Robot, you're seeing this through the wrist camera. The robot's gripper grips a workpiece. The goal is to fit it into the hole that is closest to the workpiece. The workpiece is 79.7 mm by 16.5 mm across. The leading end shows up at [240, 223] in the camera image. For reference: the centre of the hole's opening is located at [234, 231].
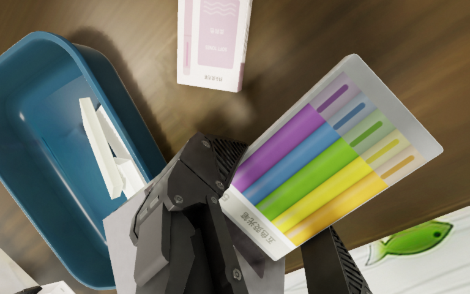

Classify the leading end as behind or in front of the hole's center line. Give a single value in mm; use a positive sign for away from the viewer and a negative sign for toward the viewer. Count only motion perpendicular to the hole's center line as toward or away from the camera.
-0.8
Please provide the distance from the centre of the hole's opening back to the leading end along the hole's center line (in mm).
9.3
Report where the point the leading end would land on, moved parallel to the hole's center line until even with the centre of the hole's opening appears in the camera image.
[231, 227]
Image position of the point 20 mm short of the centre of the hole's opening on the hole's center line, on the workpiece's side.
[253, 222]
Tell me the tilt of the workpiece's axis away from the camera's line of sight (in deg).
59
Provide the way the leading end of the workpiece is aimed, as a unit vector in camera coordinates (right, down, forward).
[-0.68, 0.65, 0.33]
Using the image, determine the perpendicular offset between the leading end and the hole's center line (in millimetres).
4.0
